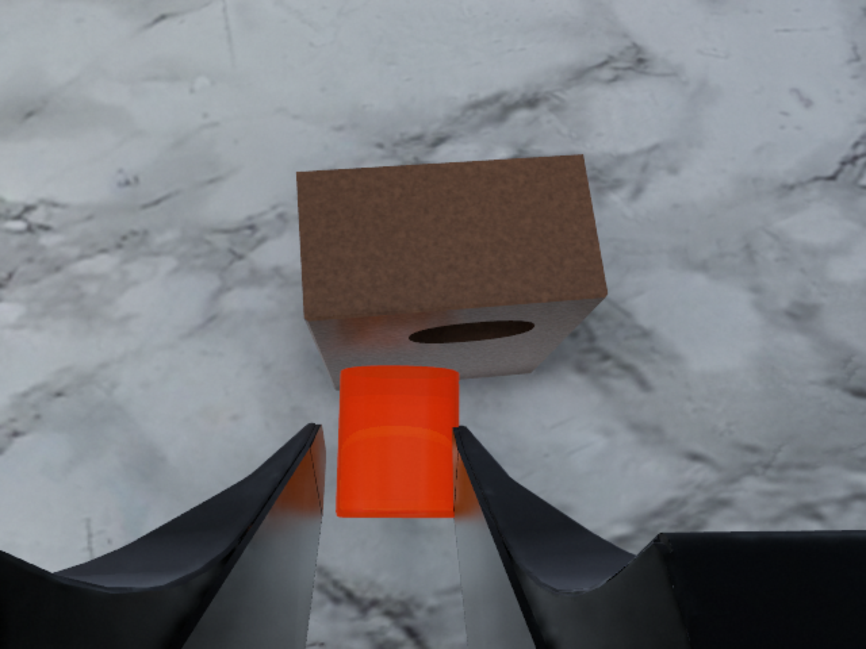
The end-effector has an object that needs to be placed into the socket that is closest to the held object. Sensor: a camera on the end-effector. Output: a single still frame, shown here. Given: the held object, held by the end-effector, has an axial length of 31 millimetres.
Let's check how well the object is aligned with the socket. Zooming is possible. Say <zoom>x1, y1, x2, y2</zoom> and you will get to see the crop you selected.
<zoom>210, 130, 680, 600</zoom>
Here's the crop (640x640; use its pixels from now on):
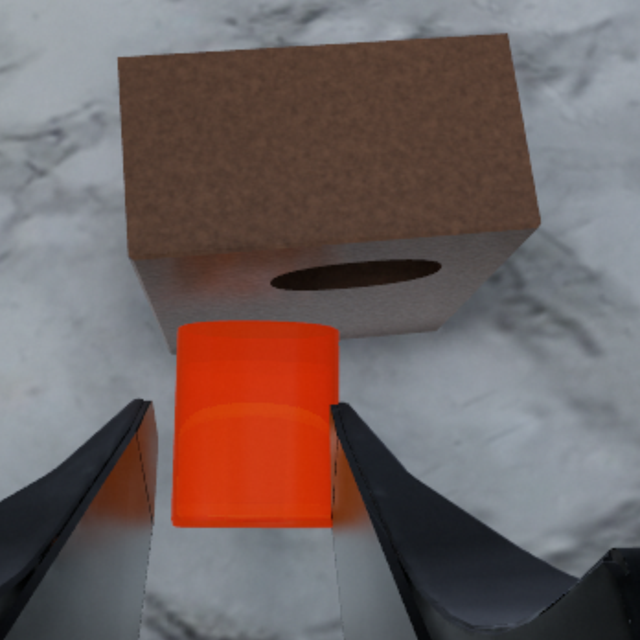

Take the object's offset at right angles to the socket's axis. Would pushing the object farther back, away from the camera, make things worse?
Yes

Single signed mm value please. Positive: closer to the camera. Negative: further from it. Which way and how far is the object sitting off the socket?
-3.1

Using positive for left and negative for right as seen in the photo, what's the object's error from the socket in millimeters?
+16.6 mm

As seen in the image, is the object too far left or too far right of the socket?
Too far left

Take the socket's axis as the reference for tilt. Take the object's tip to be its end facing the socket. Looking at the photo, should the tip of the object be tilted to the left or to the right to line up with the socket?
To the left.

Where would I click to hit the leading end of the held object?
(258, 329)

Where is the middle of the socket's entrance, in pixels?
(356, 275)

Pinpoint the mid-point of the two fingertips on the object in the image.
(256, 395)

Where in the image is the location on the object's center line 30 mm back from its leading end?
(255, 521)

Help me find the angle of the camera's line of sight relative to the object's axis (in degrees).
78 degrees

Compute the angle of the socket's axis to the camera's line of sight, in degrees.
76 degrees

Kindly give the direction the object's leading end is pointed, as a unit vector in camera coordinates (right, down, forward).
[0.01, -0.96, 0.27]

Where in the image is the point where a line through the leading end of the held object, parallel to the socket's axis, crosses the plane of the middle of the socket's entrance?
(255, 290)
